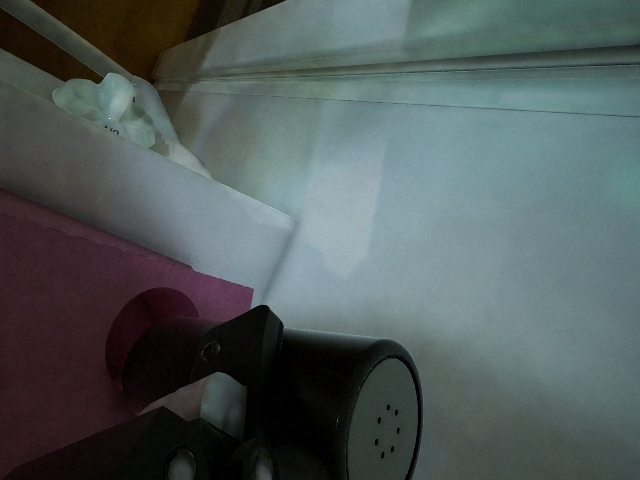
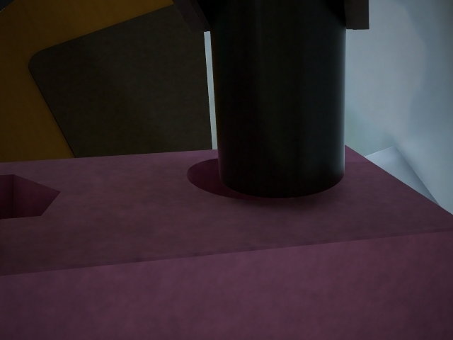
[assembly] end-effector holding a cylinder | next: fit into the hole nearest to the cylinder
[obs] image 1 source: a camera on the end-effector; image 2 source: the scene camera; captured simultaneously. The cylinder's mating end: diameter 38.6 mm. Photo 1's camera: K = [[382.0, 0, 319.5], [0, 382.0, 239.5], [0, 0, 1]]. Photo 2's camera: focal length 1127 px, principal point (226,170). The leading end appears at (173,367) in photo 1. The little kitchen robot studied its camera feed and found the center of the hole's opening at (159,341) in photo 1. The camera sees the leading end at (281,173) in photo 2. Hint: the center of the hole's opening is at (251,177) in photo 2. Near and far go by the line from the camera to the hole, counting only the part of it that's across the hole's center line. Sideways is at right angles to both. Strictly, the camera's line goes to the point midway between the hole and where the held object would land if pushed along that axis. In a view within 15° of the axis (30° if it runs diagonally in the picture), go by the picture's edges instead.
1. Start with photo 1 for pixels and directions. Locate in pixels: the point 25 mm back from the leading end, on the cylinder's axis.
(214,379)
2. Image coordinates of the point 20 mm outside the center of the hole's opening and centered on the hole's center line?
(195,347)
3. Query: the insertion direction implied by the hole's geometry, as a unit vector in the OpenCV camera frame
[-0.85, 0.03, 0.53]
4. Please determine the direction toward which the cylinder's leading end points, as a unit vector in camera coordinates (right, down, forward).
[-0.77, 0.05, 0.63]
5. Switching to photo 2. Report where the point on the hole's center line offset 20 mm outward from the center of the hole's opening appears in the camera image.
(255,115)
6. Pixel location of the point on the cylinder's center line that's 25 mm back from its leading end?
(279,94)
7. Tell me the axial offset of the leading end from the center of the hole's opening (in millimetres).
4.1
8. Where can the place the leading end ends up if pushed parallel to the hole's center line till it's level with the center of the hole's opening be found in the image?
(280,185)
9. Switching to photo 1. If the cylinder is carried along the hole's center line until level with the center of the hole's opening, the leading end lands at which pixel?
(167,365)
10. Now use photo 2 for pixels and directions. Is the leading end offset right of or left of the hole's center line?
Right
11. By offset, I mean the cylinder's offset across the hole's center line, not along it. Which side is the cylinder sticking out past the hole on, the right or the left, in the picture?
right
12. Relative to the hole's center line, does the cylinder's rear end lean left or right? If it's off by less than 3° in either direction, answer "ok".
Left
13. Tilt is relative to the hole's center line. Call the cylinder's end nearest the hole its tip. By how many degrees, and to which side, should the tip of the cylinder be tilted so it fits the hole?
6° to the left
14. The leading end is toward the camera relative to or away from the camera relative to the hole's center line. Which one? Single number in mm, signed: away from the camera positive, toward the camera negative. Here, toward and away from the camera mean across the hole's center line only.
-5.2
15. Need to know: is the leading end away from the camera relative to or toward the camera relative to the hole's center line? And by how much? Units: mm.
5.2 mm toward
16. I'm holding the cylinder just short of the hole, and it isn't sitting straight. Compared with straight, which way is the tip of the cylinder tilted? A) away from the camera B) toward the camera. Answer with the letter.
A
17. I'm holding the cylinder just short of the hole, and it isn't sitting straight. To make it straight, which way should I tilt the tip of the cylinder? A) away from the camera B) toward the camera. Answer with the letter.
B
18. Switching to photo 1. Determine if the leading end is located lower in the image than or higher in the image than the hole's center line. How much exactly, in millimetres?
8.0 mm lower
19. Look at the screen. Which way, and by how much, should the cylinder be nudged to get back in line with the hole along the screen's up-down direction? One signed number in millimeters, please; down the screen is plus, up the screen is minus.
-8.0 mm
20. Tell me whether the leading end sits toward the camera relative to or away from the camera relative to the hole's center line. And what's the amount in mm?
6.9 mm away
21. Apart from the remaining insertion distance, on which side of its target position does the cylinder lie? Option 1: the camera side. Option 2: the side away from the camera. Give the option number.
2
